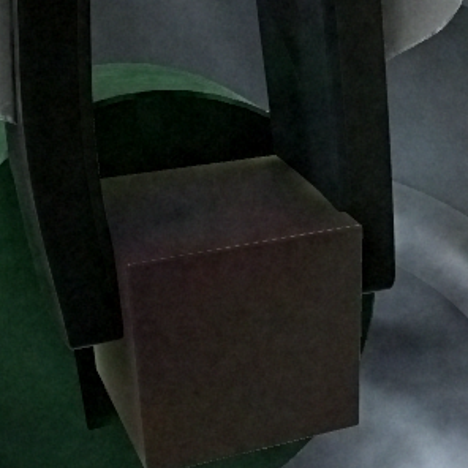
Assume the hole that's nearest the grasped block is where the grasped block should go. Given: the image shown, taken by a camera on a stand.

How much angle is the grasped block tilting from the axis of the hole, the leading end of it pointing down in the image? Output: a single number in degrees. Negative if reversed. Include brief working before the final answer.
Leading end at [185, 263]
20 mm back along its center line: [238, 332]
If it were straight, that would be at [239, 322]
The difference has a component of 9.9 px down in the image
At about 8.3 px/mm, that's 9.9 / 8.3 = 1.2 mm
Its tail end leans asin(1.2 / 20) = 3° that way, so its leading end points up in the image
Answer: -3

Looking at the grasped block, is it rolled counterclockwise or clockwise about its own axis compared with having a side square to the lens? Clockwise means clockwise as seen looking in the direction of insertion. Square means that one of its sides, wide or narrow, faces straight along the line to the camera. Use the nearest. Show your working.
Across its leading end, its midline runs from [84, 280] to [279, 247]
Square to the camera, that would run from [104, 323] to [265, 203]
So it's rolled about 30° clockwise
Answer: Clockwise

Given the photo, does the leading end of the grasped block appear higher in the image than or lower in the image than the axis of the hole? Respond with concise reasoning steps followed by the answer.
Leading end at [185, 263], hole at [168, 325]
Gap along the axis ≈ 8.0 mm
Pushed straight in, it lands at [167, 243]
Its miss has a component of 81.3 px up in the image
Scale that way ≈ 6.95 px/mm
Offset = 81.3 / 6.95 = 11.7 mm
Answer: Higher
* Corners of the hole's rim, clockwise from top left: [57, 254], [249, 219], [264, 386], [88, 430]
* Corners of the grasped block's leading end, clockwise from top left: [72, 181], [277, 153], [281, 332], [95, 370]
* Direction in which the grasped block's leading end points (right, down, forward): [-0.42, -0.43, 0.80]
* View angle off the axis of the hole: 28°
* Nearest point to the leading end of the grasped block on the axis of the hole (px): [185, 348]
